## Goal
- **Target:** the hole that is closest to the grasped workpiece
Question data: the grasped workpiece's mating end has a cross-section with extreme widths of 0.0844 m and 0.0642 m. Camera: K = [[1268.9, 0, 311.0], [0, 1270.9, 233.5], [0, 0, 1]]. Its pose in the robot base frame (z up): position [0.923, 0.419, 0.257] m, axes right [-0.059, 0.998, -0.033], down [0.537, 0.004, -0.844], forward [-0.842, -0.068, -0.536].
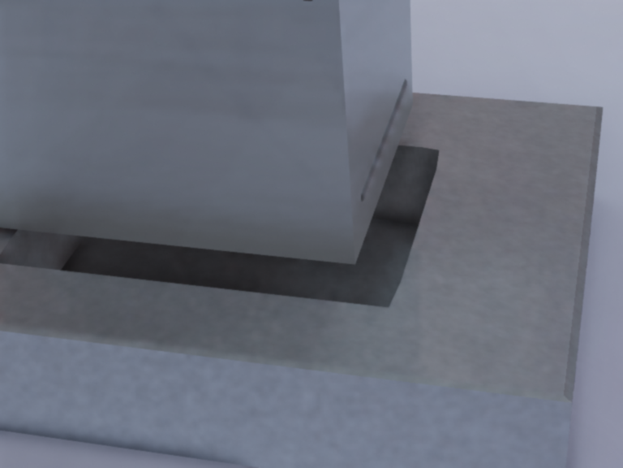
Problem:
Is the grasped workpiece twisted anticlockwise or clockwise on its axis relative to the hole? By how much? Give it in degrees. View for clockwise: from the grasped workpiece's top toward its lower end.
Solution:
clockwise, 1 deg

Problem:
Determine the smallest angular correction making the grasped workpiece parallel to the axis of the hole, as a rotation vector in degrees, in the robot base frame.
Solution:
[-2, -5, 0]

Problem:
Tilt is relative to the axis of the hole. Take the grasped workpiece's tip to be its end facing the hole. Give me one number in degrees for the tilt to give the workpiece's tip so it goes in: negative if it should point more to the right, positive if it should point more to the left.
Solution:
+3°

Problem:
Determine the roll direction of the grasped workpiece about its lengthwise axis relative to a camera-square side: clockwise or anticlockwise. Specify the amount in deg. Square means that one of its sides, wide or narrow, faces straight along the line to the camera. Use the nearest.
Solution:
clockwise, 22 deg

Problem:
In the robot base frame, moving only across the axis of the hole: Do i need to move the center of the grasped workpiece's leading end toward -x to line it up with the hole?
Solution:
no

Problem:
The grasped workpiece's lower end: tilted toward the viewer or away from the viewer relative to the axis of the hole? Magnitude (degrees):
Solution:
away, 4 deg

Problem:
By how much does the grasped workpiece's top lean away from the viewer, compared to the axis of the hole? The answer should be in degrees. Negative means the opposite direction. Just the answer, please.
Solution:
-4

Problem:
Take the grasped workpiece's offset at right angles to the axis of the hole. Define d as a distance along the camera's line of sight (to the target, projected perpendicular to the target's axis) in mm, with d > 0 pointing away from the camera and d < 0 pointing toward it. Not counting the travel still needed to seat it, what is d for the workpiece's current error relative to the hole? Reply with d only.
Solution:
10.5

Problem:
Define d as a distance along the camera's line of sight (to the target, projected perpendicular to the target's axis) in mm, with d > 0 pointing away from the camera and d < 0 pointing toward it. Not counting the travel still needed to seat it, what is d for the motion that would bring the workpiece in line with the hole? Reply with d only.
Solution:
-10.5

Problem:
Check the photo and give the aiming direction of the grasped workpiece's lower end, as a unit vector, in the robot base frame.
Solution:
[-0.08, 0.03, -1.00]

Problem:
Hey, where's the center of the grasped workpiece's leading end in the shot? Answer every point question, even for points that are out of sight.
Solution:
(211, 163)

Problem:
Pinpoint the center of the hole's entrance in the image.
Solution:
(231, 202)

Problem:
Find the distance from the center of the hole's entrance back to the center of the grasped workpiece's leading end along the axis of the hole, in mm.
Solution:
4.7 mm

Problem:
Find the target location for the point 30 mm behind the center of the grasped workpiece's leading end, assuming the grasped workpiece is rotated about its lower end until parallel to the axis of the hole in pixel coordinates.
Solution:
(201, 43)

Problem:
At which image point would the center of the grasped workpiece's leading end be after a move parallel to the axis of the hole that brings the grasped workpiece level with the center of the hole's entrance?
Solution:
(213, 180)
